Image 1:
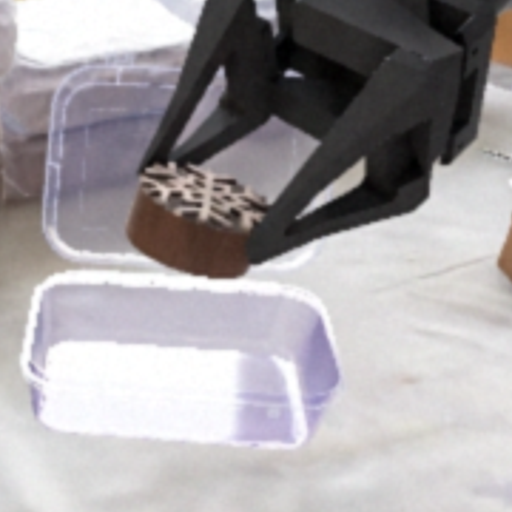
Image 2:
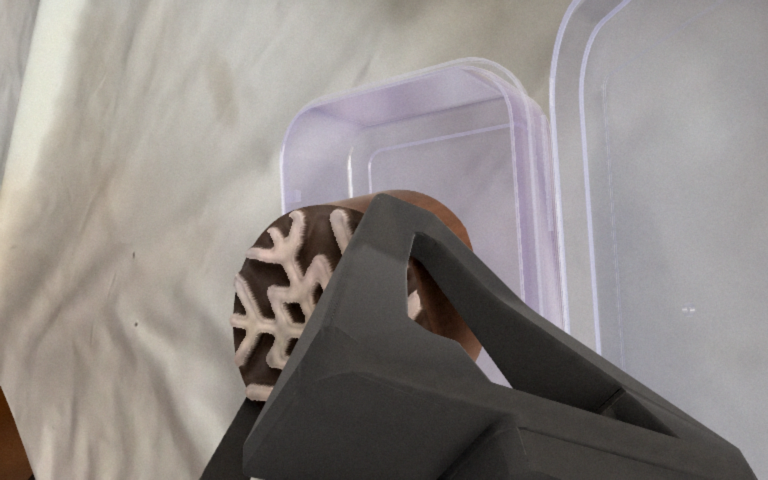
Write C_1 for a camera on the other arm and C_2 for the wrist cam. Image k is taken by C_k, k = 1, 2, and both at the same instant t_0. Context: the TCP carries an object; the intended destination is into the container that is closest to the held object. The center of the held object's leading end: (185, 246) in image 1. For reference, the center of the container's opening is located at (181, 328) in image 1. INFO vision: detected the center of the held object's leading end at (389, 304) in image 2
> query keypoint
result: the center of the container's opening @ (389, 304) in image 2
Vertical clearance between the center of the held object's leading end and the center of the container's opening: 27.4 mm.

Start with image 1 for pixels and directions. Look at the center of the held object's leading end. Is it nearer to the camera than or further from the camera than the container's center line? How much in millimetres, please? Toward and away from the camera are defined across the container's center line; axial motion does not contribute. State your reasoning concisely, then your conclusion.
Image 1: leading end at (185, 246), container at (181, 328)
Image 2: leading end at (389, 304), container at (389, 304)
Let g be the gap along the axis, d the offset away from image 1's camera, and s the offset to the right in image 1
s ≈ -4.3 mm
In image 1 it looks 34.1 mm out along the axis: 0.85 g + 0.52 d = 34.1
In image 2 it looks 0.1 mm out along the axis: 0.61 g - 0.78 d + 0.16 s = 0.1
Solving: g = 27.6 mm, d = 20.5 mm
Answer: Further, 20.5 mm

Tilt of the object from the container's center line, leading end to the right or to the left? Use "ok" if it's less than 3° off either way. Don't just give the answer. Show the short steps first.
Leading end at (185, 246)
20 mm back along its center line: (201, 201)
If it were straight, that would be at (194, 201)
The difference has a component of 7.0 px to the right
At about 2.41 px/mm, that's 7.0 / 2.41 = 2.9 mm
Its tail end leans asin(2.9 / 20) = 8° that way, so its leading end points to the left
Answer: Left

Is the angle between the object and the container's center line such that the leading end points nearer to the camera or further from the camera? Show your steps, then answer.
If it were straight, the object would be seen about 64° from end-on
It's seen about 67° from end-on
Its tail end leans 67 - 64 = 3° further from the camera, so its leading end points nearer to the camera
Answer: Nearer
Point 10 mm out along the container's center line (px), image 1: (184, 308)
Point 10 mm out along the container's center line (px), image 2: (368, 307)
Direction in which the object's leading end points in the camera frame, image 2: [0.57, -0.15, 0.81]
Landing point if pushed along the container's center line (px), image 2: (448, 296)
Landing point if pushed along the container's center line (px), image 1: (175, 303)
